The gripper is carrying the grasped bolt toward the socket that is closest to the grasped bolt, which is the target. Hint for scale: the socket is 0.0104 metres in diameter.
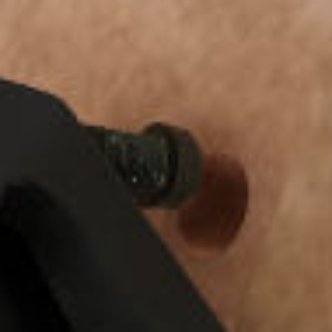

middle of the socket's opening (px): [212, 203]
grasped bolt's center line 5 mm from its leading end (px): [143, 164]
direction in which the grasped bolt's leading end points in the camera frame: [0.83, 0.16, 0.53]
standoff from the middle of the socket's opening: 2.2 mm
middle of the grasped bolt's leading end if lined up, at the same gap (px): [195, 199]
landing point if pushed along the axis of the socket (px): [202, 175]
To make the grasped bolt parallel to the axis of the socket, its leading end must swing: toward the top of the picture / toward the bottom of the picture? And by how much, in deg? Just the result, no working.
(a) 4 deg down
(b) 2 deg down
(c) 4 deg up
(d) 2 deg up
a
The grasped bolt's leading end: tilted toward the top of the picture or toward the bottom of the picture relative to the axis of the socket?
up
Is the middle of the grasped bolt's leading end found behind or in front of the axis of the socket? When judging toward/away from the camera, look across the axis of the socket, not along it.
behind
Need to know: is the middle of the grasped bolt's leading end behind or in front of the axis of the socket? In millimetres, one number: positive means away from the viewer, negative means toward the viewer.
+2.6
